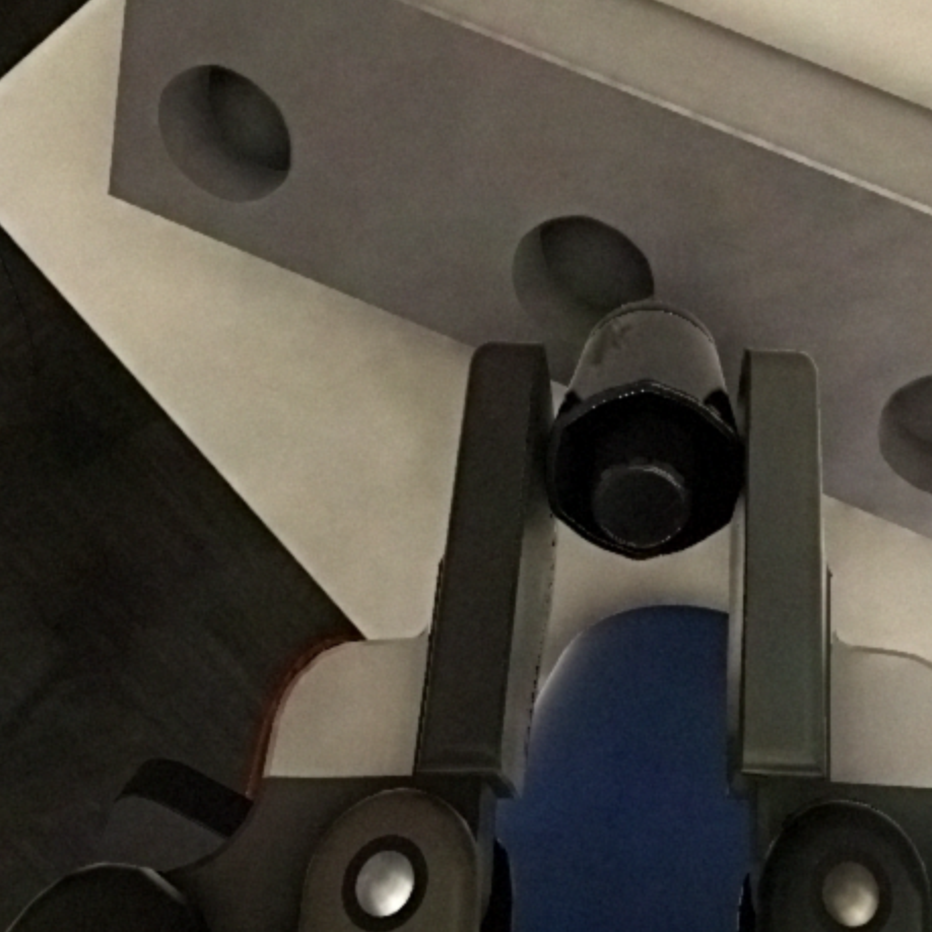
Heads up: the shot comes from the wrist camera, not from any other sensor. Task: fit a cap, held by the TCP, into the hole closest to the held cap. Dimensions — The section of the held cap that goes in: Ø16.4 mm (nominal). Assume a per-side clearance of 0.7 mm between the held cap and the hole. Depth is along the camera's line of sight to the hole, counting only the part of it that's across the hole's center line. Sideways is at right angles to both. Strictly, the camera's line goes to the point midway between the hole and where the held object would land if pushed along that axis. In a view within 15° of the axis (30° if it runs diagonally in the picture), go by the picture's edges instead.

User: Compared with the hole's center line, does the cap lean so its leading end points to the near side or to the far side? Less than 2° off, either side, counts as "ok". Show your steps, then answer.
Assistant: Leading end at (650, 360)
20 mm back along its center line: (644, 458)
If it were straight, that would be at (600, 473)
The difference has a component of 30.2 px to the near side
At about 8.26 px/mm, that's 30.2 / 8.26 = 3.7 mm
Its rear end leans asin(3.7 / 20) = 11° that way, so its leading end points to the far side
=> Far side
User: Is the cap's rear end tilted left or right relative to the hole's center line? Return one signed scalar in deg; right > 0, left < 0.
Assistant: 8
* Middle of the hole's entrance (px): (582, 283)
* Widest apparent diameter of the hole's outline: 151 px
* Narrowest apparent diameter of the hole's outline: 124 px
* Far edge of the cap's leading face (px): (622, 415)
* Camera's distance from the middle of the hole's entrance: 13.6 cm
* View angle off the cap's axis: 27°
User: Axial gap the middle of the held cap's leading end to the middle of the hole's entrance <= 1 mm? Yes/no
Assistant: No
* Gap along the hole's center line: 11.2 mm
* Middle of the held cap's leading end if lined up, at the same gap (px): (553, 330)
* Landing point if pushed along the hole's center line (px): (673, 310)
